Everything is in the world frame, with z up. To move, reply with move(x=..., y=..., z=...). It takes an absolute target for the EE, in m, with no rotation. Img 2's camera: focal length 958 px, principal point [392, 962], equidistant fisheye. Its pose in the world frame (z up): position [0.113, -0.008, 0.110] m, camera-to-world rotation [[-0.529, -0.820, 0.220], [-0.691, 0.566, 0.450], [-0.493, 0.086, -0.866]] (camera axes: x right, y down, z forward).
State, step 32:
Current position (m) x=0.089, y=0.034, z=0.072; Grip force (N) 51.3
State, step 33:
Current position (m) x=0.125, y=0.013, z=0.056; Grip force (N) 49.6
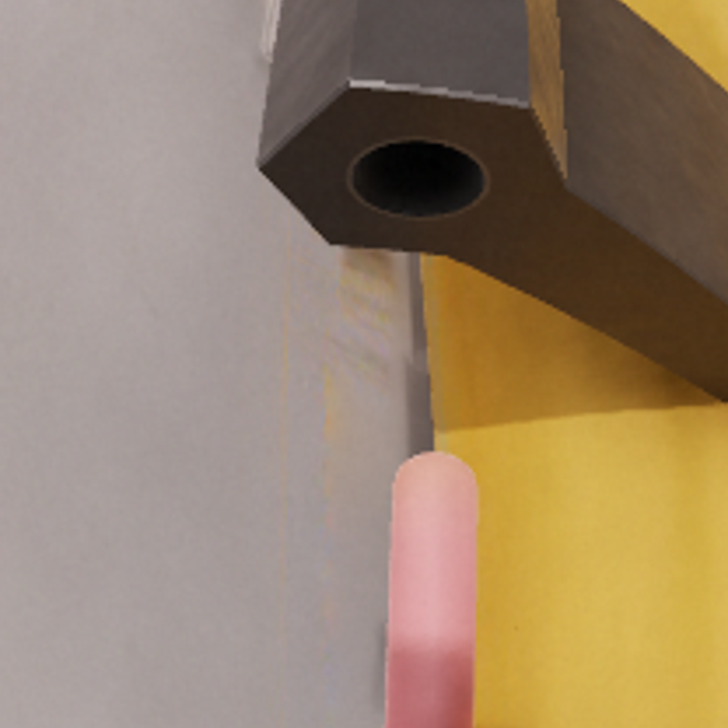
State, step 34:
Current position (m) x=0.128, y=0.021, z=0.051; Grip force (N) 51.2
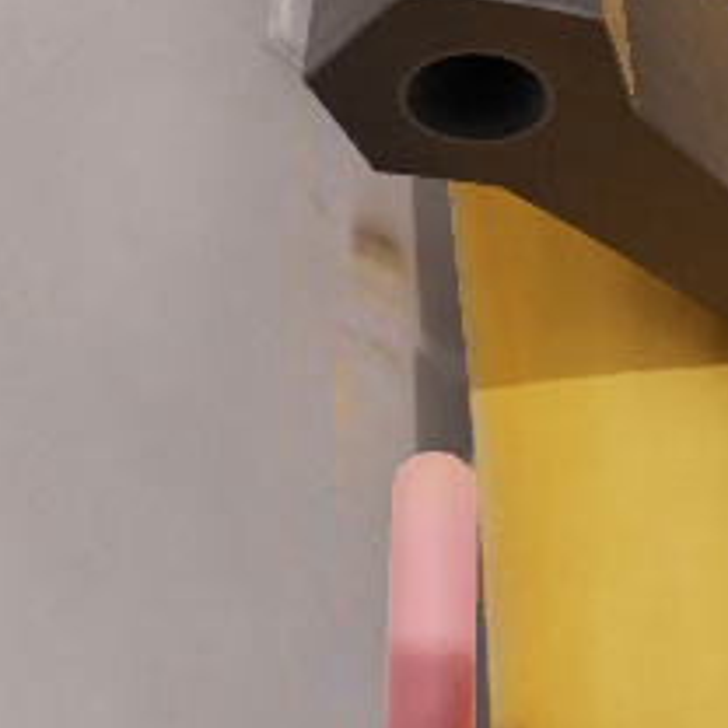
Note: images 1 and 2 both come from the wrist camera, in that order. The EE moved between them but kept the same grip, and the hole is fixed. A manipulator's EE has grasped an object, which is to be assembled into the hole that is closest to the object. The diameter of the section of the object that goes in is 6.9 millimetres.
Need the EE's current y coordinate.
0.021 m
